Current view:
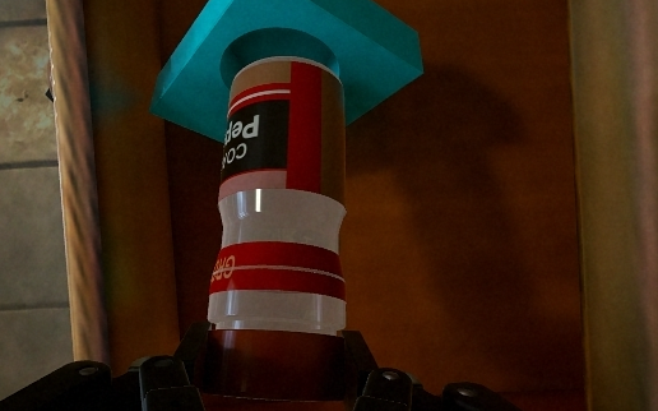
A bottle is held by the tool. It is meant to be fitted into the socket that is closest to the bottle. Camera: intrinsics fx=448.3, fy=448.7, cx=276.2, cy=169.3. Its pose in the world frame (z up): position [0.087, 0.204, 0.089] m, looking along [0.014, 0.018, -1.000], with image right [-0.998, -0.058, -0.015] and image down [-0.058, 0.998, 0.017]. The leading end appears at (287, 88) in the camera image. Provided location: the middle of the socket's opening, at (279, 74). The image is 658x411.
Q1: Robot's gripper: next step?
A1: Tilt the bottle's back end 7° closer to the camera, pivoting on its leading end. Shift the bottle 4.3 mm left. Then guide it straight in.
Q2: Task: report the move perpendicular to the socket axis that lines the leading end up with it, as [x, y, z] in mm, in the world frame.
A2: [4.3, -0.2, 0.4]
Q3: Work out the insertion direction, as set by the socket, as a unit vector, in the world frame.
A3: [0.00, -0.85, -0.53]
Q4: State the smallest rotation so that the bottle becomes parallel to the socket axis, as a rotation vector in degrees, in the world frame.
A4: [7, 0, 0]
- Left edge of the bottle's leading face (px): (233, 85)
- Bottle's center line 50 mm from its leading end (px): (282, 186)
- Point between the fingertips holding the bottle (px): (275, 349)
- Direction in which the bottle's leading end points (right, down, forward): [0.05, -0.91, 0.41]
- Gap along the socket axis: 8.2 mm
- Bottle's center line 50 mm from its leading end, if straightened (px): (282, 180)
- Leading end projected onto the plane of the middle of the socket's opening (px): (288, 75)
